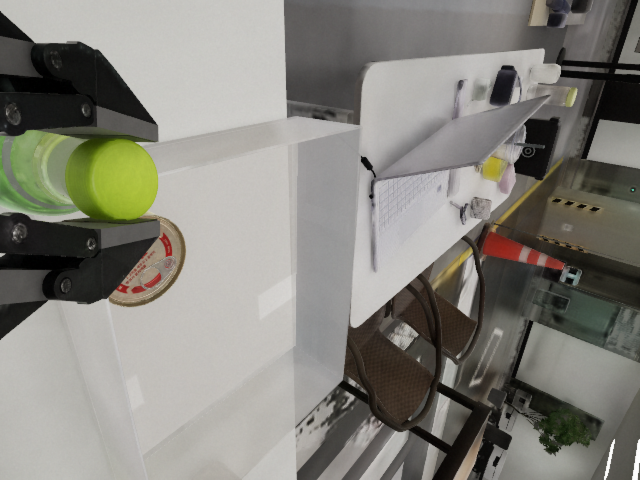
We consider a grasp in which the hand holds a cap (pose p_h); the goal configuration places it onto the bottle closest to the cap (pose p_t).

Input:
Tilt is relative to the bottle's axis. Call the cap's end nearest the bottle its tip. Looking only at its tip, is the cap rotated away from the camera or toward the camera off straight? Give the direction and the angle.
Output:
Toward the camera, 6°

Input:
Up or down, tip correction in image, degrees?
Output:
Up 15°
